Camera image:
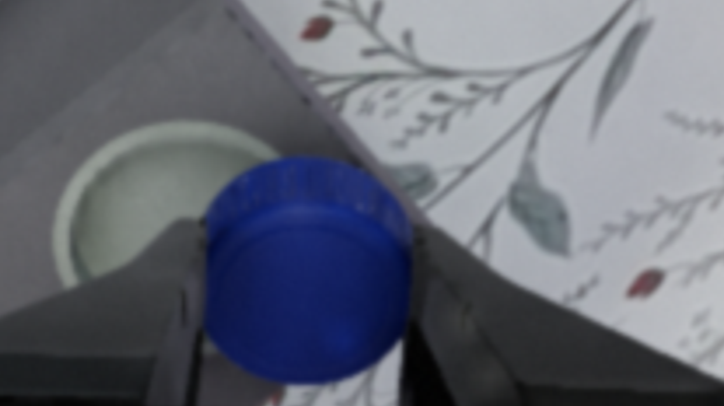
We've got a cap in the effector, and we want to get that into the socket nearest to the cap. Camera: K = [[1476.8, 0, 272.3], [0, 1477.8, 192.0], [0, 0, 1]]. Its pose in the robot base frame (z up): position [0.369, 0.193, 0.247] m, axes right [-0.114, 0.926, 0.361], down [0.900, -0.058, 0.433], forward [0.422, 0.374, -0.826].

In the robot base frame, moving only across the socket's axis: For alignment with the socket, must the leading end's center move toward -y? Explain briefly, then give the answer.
Move to the right ≈ -16.7 mm, along [-0.19, 0.94, 0.30]
Move away from the viewer ≈ 3.5 mm, along [0.98, 0.18, 0.06]
y: -16.7 × 0.94 + 3.5 × 0.18 = -15.1 mm
Answer: Yes
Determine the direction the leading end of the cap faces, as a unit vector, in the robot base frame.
[-0.09, 0.38, -0.92]
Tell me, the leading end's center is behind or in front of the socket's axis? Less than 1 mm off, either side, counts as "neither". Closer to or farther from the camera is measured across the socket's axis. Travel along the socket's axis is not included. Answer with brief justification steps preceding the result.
Leading end at (305, 251), socket at (186, 243)
Gap along the axis ≈ 12.5 mm
Pushed straight in, it lands at (298, 211)
Its miss has a component of 21.2 px toward the viewer
Scale that way ≈ 6.08 px/mm
Offset = 21.2 / 6.08 = 3.5 mm
Answer: In front
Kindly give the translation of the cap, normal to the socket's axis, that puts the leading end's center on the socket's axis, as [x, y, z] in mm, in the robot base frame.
[6.5, -15.0, -4.8]
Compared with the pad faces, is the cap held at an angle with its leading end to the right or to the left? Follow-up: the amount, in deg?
Right, 1 degree
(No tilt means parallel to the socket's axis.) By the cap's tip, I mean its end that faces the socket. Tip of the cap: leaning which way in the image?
Right
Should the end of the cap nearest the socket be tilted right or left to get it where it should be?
left
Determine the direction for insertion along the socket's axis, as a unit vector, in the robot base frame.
[0.00, 0.31, -0.95]
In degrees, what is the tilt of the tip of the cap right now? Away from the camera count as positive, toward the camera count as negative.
-4°
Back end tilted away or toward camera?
away
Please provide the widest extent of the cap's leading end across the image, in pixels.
217 px
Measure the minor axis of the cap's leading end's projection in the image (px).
183 px
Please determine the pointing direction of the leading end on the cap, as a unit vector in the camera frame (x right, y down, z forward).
[0.02, -0.50, 0.87]
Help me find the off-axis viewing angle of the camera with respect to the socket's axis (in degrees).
27 degrees
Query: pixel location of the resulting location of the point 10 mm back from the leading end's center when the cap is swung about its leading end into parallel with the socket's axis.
(311, 286)
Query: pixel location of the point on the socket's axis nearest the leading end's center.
(187, 284)
